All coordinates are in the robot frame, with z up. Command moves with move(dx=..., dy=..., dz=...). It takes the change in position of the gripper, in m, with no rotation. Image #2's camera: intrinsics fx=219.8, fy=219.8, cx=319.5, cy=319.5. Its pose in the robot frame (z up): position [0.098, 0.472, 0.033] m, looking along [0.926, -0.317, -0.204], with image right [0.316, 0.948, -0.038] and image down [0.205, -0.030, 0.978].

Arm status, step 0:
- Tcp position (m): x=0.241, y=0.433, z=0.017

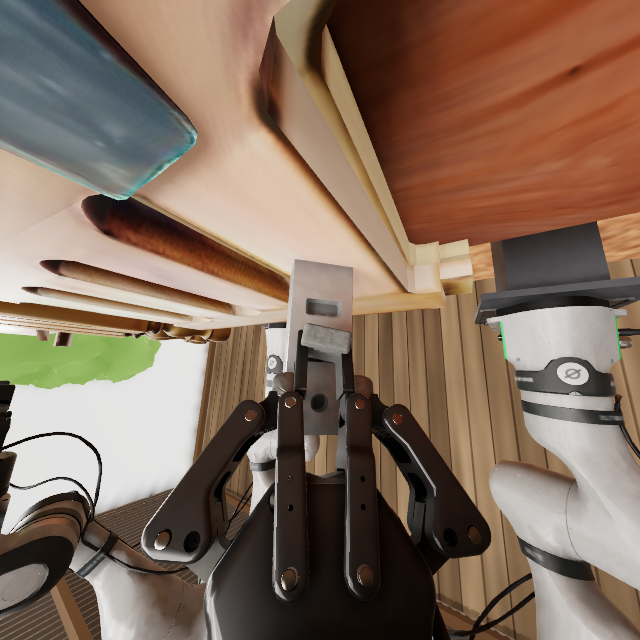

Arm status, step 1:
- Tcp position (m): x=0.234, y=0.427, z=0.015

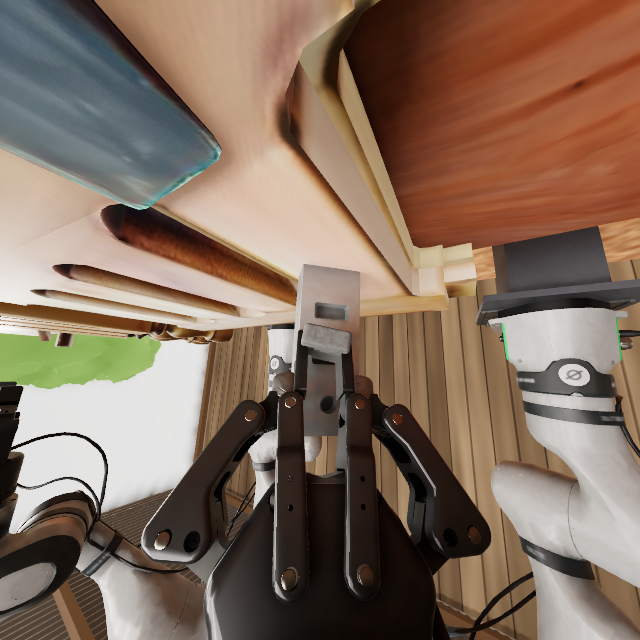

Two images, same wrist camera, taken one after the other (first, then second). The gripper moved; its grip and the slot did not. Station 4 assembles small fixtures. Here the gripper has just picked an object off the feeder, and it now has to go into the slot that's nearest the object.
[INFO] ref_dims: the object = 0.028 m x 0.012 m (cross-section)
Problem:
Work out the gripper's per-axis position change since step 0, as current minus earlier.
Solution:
x=-0.007, y=-0.006, z=-0.002
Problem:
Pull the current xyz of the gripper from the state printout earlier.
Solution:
x=0.234, y=0.427, z=0.015
